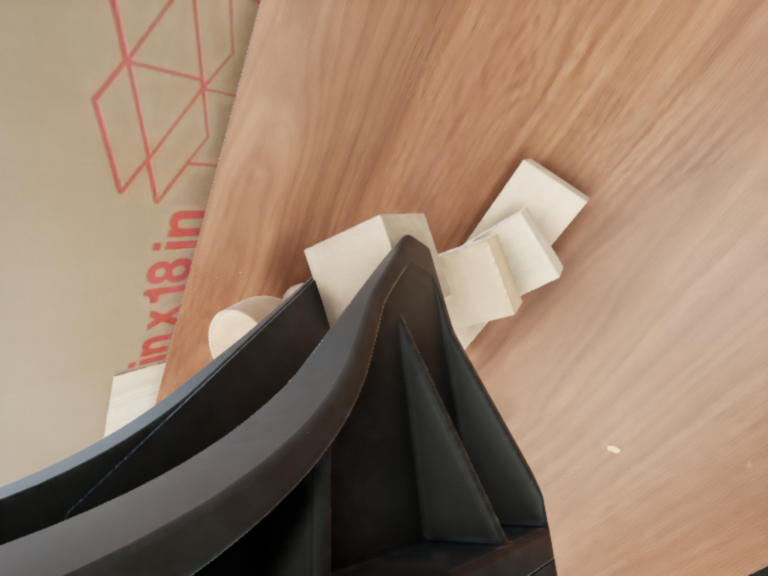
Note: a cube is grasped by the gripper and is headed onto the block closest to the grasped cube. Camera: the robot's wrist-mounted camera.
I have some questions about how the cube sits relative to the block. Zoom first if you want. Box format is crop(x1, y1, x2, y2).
crop(250, 100, 560, 410)
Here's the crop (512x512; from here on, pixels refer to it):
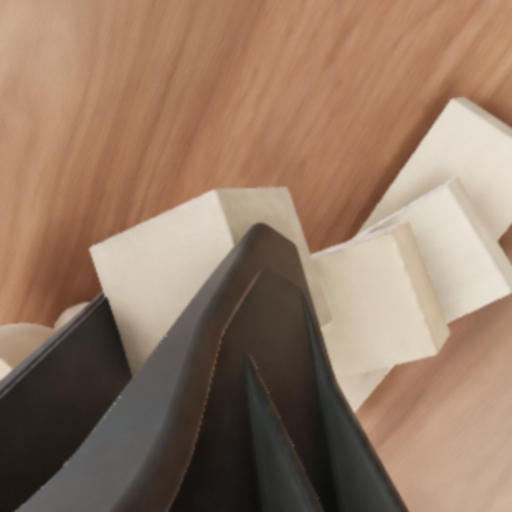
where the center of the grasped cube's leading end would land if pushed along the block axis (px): x=286, y=256
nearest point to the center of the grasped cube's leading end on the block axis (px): x=325, y=339
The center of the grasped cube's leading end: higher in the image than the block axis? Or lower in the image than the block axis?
higher
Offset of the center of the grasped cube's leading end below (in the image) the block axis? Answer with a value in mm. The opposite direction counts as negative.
-11
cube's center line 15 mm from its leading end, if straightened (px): x=215, y=296
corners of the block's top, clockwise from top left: x=278, y=270, x=391, y=230, x=438, y=355, x=323, y=383
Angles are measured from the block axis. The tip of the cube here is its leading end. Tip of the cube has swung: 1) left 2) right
2
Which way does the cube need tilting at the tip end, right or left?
Left
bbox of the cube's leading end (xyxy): [172, 186, 335, 358]
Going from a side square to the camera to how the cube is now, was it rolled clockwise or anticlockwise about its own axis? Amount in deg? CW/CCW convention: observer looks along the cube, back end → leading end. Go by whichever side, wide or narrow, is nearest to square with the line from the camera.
4 degrees anticlockwise
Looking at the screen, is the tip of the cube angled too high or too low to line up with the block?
Too low
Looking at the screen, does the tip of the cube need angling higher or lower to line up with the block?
Higher
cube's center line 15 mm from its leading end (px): x=212, y=287
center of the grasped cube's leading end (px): x=249, y=277
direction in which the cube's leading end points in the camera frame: [0.50, -0.17, 0.85]
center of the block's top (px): x=355, y=311
